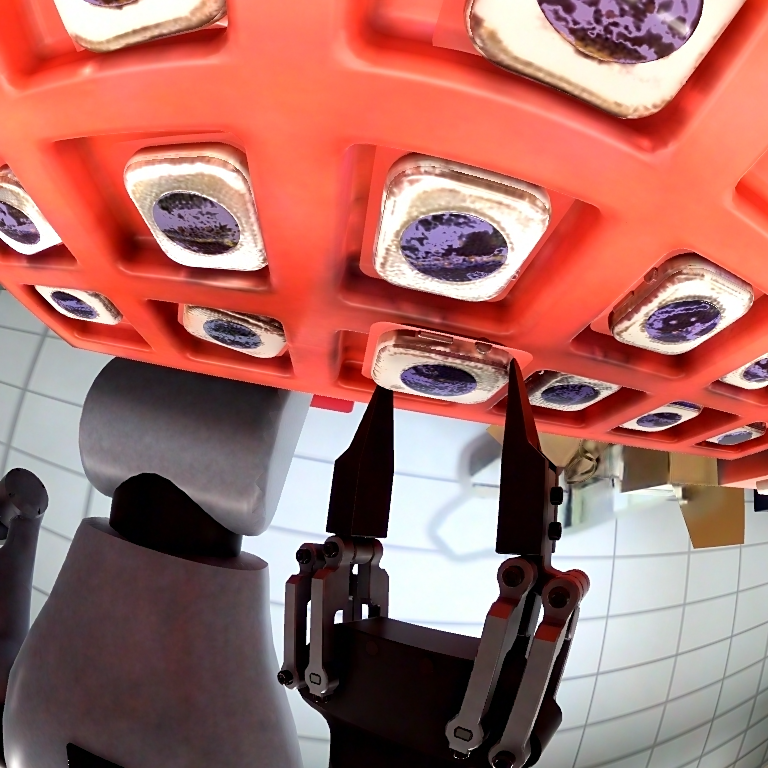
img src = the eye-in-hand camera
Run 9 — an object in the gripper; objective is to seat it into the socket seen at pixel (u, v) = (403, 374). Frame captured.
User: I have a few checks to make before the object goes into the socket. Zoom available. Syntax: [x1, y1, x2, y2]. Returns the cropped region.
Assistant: [260, 90, 710, 540]
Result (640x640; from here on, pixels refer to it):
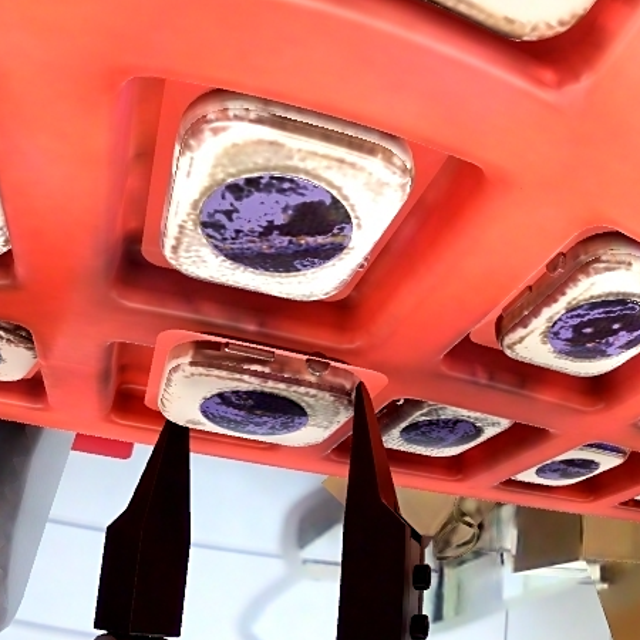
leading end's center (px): (257, 378)
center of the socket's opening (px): (203, 403)
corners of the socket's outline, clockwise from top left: (102, 339), (336, 382), (273, 449), (103, 420)
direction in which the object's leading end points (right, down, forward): [0.15, -0.92, 0.37]
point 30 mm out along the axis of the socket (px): (189, 507)
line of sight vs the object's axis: 63.0 deg
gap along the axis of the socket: 1.4 mm
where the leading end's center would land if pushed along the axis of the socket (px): (258, 373)
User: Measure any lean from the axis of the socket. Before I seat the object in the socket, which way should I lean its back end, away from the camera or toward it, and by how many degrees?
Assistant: Away from the camera, by 1.6 degrees.
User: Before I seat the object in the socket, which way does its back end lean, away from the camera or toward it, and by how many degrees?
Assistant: Toward the camera, by 1.6 degrees.
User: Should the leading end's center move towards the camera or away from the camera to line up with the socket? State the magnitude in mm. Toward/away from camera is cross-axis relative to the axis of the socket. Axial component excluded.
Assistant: 23.8 mm away
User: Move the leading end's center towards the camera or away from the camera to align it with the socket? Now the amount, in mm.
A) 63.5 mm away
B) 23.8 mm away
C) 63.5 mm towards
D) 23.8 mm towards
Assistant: B
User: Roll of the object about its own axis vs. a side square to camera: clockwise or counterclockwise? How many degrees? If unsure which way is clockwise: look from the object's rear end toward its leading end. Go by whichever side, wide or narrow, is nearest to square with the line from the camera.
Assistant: 12.5 deg clockwise
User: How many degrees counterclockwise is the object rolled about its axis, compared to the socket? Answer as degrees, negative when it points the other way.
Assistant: -0.6
